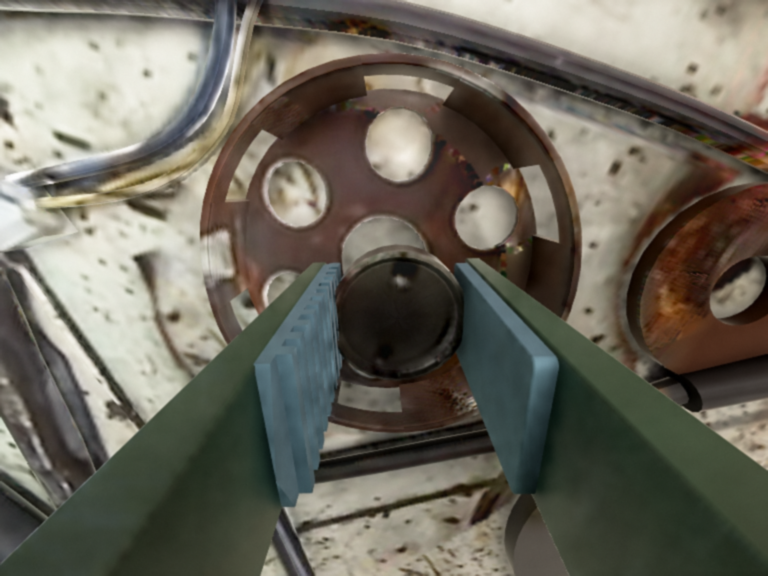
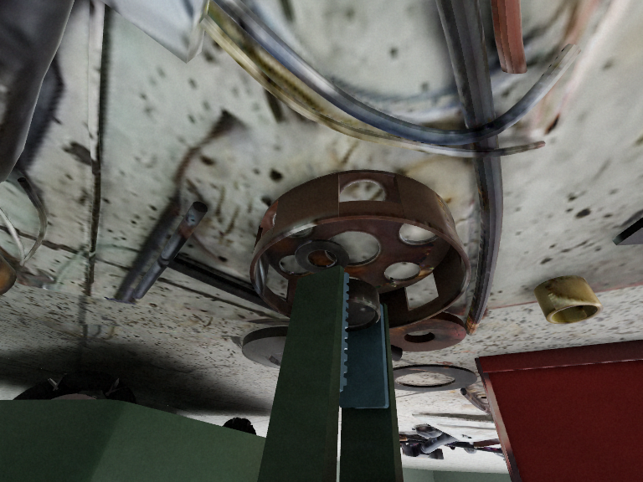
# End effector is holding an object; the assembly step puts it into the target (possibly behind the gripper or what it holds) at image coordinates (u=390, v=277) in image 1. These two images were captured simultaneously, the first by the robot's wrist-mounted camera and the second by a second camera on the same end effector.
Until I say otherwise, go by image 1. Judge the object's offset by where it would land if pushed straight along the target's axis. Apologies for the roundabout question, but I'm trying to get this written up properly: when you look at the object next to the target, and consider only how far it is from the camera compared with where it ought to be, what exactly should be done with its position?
Move it closer to the camera
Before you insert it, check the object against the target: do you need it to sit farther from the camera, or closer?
Closer
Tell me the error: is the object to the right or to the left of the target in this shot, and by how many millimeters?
To the right, 1 millimeter
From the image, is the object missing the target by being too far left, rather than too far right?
No
